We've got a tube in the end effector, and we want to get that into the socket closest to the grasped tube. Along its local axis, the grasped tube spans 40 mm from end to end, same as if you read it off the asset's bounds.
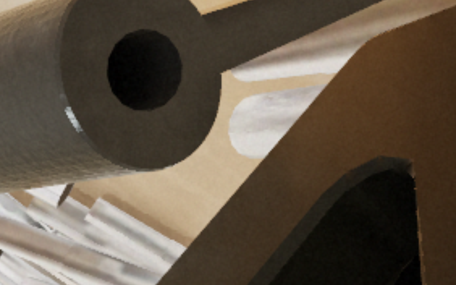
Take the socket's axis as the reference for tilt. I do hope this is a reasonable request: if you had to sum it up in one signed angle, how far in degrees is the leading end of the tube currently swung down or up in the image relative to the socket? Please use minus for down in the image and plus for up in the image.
+3°
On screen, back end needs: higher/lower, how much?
Higher, 3°
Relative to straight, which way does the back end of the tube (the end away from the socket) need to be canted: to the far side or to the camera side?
Far side
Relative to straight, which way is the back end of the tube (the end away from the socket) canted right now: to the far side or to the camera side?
Camera side
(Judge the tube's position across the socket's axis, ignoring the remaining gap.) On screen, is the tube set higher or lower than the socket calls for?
lower
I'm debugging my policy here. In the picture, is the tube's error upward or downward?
Downward
